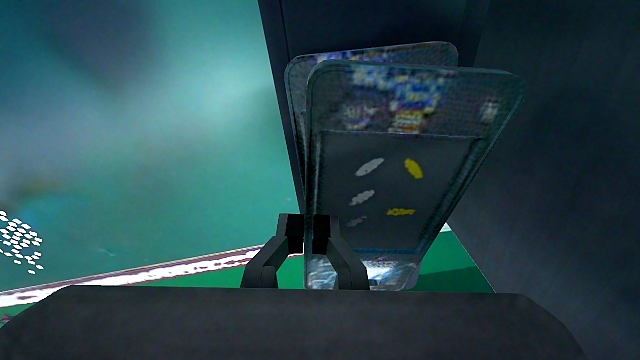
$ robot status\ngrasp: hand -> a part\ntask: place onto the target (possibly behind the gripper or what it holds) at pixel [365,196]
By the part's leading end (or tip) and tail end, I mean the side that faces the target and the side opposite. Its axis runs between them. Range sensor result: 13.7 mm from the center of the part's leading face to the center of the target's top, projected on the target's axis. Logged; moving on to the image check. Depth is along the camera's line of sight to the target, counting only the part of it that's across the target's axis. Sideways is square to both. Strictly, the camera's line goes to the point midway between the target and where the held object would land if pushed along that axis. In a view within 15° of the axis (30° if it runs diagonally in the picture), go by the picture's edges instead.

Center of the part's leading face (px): [370, 213]
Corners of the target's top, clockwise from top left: [279, 57], [465, 38], [410, 268], [316, 275]
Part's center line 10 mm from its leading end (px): [374, 225]
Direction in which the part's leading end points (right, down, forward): [-0.01, -0.63, 0.78]
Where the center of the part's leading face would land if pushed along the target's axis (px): [366, 200]

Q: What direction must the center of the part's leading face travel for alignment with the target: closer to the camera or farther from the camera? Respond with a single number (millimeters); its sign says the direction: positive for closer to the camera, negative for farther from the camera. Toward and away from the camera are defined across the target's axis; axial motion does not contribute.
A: 4

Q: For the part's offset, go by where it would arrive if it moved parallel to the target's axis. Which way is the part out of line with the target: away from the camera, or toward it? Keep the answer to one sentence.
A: It is out of line away from the camera.

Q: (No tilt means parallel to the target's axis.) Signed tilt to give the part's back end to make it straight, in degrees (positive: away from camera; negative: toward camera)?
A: -5°

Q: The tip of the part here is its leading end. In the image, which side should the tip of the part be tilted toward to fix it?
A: Left

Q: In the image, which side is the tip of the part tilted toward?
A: Right

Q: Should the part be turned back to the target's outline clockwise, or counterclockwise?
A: counterclockwise

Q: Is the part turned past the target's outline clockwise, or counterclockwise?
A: clockwise
